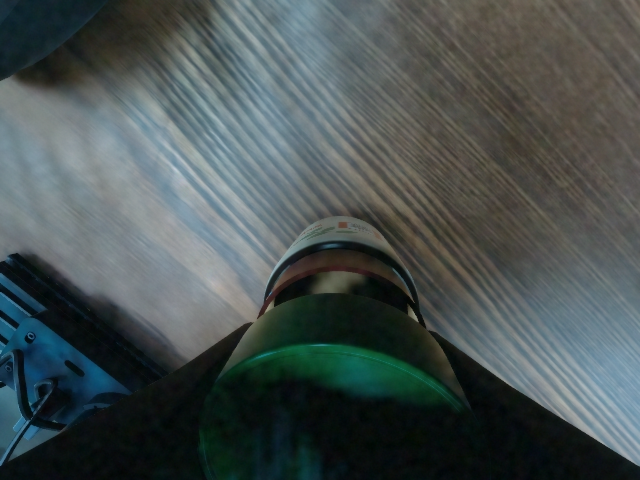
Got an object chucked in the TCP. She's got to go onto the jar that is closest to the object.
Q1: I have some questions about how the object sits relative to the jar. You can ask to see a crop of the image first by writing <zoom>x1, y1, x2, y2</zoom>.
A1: <zoom>190, 130, 540, 480</zoom>
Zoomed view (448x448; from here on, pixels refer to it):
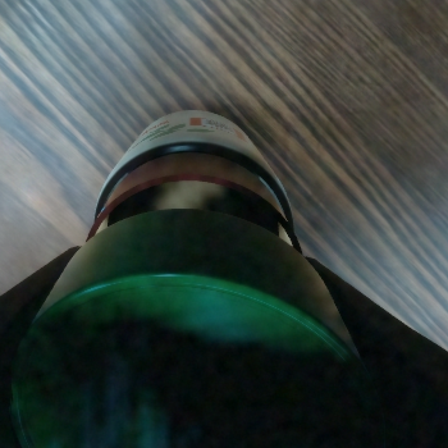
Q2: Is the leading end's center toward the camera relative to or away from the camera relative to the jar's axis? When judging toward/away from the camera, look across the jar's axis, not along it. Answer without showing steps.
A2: away
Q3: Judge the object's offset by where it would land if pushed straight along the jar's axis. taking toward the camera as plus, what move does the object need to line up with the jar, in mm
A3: +7.4 mm
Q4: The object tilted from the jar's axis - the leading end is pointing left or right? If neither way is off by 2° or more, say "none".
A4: none
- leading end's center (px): (189, 336)
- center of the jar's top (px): (190, 278)
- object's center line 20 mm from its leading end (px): (183, 432)
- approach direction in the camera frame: [0.09, -0.25, 0.96]
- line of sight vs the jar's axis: 37.9°
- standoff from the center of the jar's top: 11.1 mm
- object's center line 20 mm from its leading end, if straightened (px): (186, 431)
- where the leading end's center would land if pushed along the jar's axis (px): (189, 302)
